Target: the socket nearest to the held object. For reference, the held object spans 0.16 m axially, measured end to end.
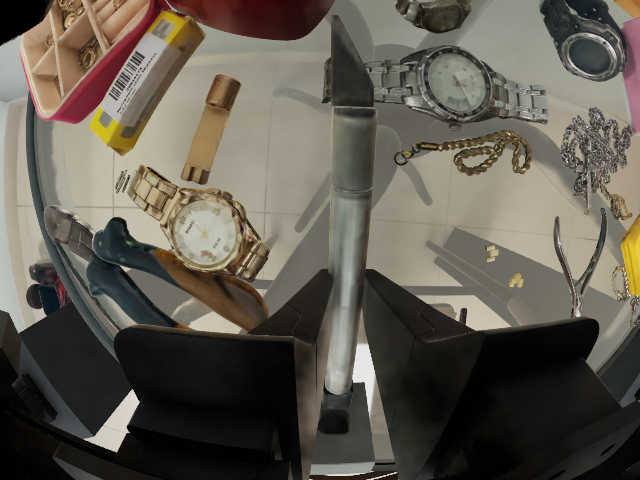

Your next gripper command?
Shift the held object 2 mm towards the camera. Then slide it straight in.
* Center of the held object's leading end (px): (336, 399)
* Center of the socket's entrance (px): (333, 421)
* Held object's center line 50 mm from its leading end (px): (342, 332)
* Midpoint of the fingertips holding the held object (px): (343, 282)
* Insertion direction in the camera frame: [-0.02, 0.87, 0.48]
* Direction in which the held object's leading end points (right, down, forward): [-0.01, 0.89, 0.46]
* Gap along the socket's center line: 21 mm
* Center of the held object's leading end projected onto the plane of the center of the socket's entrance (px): (334, 418)
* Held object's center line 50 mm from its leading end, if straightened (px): (344, 334)
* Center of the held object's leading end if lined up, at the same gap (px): (336, 403)
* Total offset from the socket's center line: 2 mm
